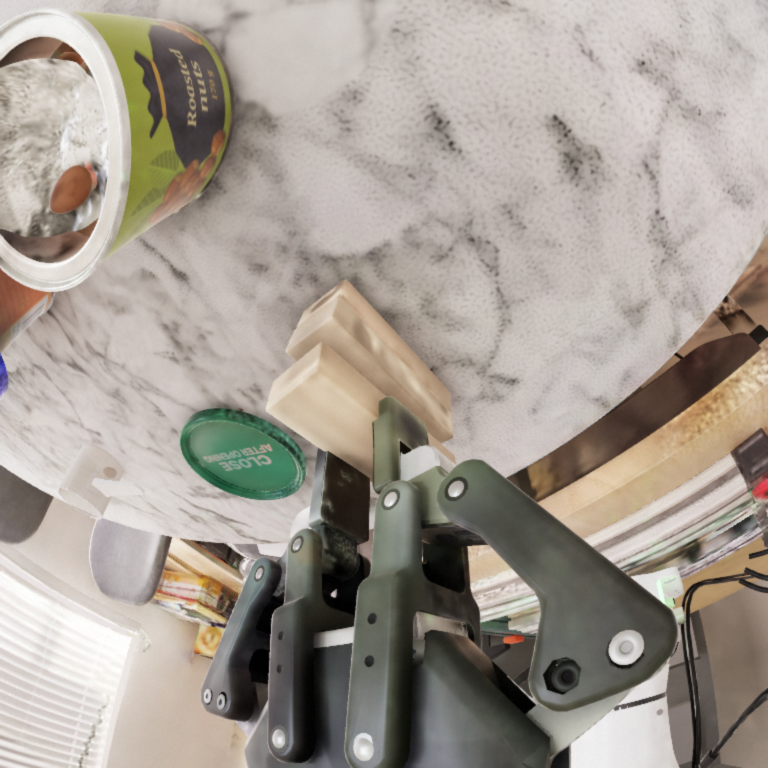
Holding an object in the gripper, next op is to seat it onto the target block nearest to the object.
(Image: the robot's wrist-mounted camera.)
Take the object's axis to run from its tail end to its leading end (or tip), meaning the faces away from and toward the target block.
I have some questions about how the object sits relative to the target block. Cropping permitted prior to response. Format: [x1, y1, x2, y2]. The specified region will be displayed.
[210, 260, 510, 560]
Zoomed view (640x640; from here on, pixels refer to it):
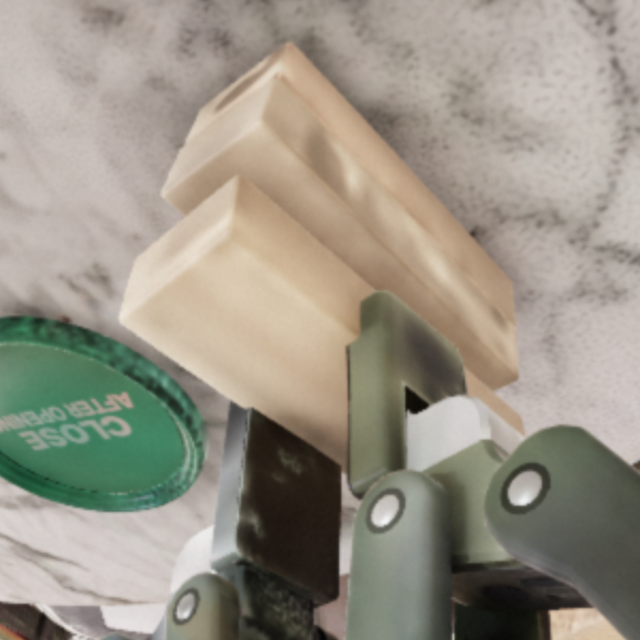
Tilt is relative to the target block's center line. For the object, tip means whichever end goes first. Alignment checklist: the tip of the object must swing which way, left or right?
right
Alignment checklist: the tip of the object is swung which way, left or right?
left
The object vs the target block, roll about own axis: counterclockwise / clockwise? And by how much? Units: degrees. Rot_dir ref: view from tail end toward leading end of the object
counterclockwise, 1°
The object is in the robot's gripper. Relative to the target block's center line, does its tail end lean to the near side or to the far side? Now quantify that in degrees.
near side, 3°
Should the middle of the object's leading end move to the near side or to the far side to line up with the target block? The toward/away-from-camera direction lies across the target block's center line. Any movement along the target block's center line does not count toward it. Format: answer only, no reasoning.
near side
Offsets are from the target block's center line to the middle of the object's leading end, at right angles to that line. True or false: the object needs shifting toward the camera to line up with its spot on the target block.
True
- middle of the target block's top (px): x=353, y=296
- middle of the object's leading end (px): x=346, y=346
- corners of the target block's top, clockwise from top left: x=154, y=195, x=260, y=116, x=523, y=380, x=421, y=424
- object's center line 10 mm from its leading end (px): x=347, y=389
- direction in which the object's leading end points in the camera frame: [-0.04, -0.64, 0.77]
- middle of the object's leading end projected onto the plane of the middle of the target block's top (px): x=352, y=302
